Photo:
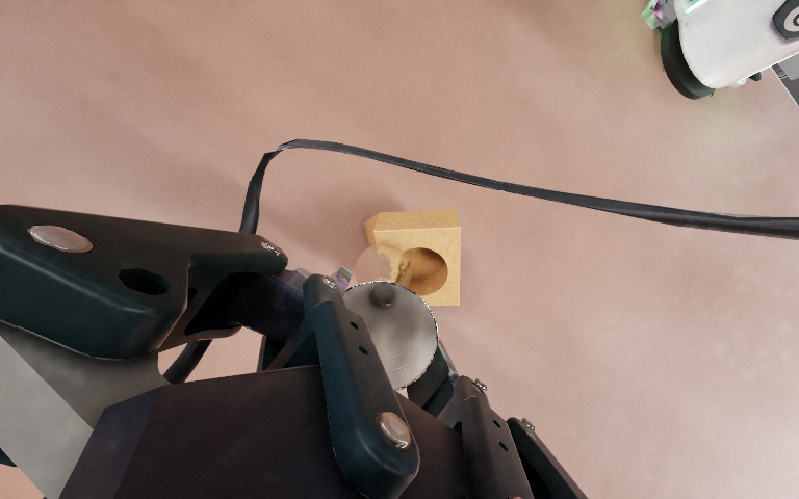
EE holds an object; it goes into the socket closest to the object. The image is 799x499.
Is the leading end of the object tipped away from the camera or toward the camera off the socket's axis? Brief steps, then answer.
If it were straight, the object would be seen about 32° from end-on
It's seen about 13° from end-on
Its rear end leans 32 - 13 = 19° toward the camera, so its leading end points away from the camera
Answer: away

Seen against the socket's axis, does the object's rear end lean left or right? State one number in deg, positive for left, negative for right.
-4
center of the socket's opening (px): [419, 272]
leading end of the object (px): [383, 271]
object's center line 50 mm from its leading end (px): [382, 290]
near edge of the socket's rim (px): [423, 247]
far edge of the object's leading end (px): [381, 299]
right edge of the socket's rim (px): [447, 275]
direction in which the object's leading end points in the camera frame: [-0.04, -0.16, 0.99]
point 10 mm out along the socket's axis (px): [419, 279]
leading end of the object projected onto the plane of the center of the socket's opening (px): [384, 266]
